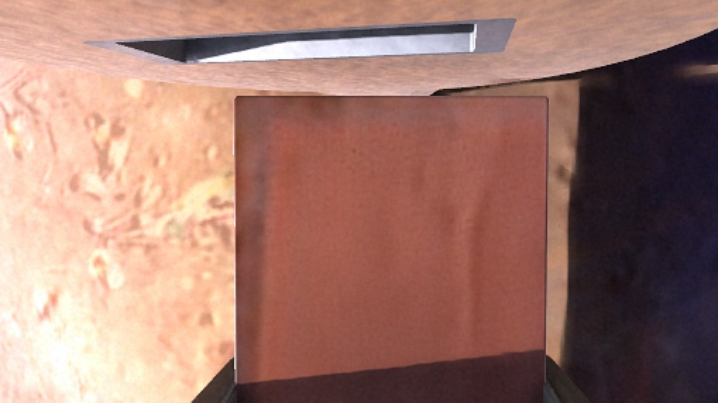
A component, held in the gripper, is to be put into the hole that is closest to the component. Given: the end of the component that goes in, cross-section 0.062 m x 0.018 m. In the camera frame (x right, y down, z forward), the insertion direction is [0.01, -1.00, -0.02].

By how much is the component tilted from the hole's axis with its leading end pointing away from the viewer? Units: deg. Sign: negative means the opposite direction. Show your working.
If it were straight, the component would be seen about 84° from end-on
It's seen about 84° from end-on
Its tail end leans 84 - 84 = 0°
Final answer: 0
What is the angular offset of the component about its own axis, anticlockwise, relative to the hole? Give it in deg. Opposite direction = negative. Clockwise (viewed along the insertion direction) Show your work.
Across its leading end, its midline runs from [247, 99] to [533, 100]
Matched to the hole, that would run from [259, 102] to [541, 97]
So it's rolled about 11° clockwise
Final answer: -11
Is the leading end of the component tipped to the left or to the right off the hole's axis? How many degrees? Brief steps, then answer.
Leading end at [390, 100]
50 mm back along its center line: [389, 327]
If it were straight, that would be at [388, 328]
The difference has a component of 1.0 px to the right
At about 4.53 px/mm, that's 1.0 / 4.53 = 0.2 mm
Its tail end leans asin(0.2 / 50) = 0° that way
Final answer: 0 degrees
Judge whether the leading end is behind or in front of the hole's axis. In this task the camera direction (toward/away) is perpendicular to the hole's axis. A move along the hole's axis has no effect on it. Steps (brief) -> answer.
Leading end at [390, 100], hole at [300, 47]
Gap along the axis ≈ 8.2 mm
Pushed straight in, it lands at [390, 62]
Its miss has a component of 12.9 px away from the viewer
Scale that way ≈ 1.06 px/mm
Offset = 12.9 / 1.06 = 12.2 mm
Final answer: Behind
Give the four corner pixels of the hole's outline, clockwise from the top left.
[112, 42], [476, 23], [474, 51], [184, 63]
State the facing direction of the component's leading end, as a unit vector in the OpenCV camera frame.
[0.00, -1.00, -0.02]
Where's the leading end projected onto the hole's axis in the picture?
[299, 91]
